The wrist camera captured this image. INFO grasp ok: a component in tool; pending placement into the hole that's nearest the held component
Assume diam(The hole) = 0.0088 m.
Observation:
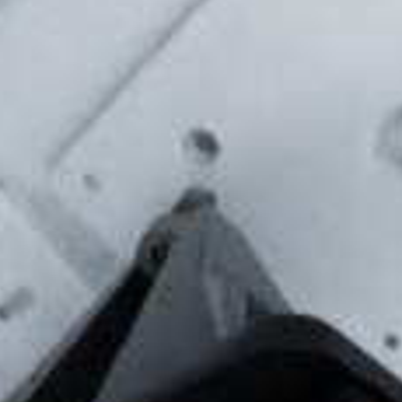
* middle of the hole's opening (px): (200, 148)

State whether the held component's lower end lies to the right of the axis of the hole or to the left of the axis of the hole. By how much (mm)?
right, 2.8 mm
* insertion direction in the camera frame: [0.35, -0.23, 0.91]

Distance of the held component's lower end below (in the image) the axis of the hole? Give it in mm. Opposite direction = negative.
9.4

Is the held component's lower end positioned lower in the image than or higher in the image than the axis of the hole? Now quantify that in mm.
lower, 9.4 mm
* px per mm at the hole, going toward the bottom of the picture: 4.0
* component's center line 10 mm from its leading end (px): (189, 219)
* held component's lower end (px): (199, 200)
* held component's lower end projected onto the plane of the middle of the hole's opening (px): (209, 186)
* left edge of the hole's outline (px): (182, 146)
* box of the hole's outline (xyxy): [182, 130, 218, 165]
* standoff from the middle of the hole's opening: 9.5 mm
